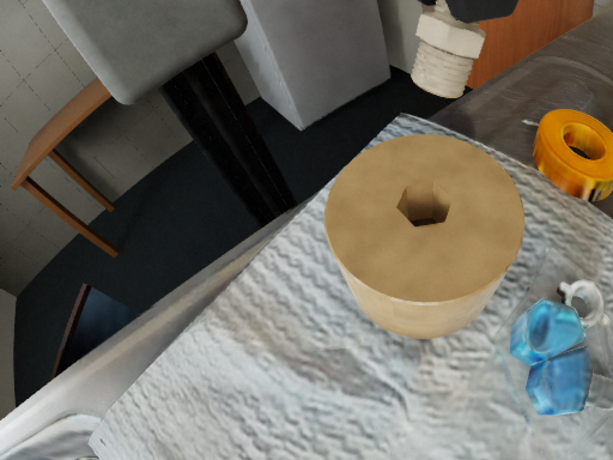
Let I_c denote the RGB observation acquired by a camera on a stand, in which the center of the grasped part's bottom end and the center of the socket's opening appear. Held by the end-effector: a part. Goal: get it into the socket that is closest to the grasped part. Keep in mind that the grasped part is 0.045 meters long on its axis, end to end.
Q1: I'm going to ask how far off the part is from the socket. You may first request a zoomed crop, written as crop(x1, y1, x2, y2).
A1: crop(250, 0, 530, 280)
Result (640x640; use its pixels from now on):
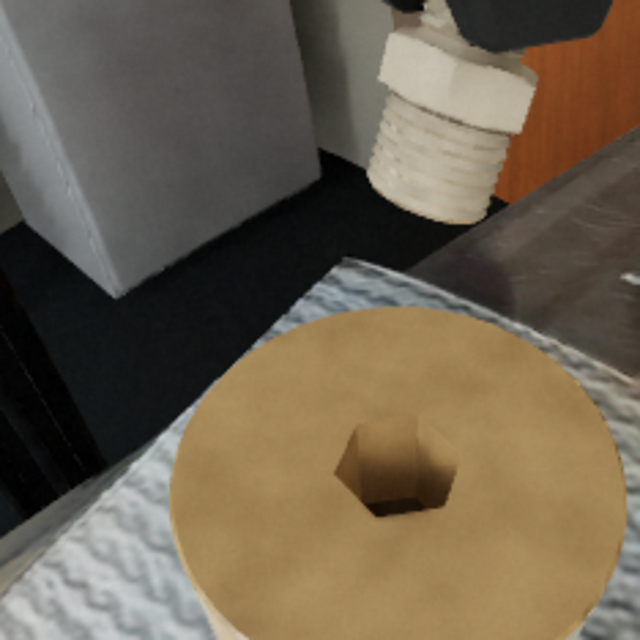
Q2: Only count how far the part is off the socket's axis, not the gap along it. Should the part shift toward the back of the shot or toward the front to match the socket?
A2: Toward the front
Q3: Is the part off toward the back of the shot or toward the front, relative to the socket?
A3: Toward the back
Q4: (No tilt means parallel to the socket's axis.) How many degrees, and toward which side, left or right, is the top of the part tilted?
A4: 18.7 degrees, right
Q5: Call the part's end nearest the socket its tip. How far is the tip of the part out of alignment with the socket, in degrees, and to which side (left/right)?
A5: 18.7 degrees, left
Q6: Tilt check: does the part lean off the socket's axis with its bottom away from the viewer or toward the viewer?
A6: toward
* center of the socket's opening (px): (398, 463)
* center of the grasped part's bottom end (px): (425, 196)
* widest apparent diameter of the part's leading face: 125 px
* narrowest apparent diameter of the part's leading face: 41 px
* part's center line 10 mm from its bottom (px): (451, 111)
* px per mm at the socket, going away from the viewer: 6.2
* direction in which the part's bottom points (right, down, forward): [-0.07, 0.63, 0.78]
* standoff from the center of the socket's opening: 34 mm
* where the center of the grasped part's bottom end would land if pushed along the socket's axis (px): (426, 402)
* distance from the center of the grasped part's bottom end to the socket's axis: 11 mm
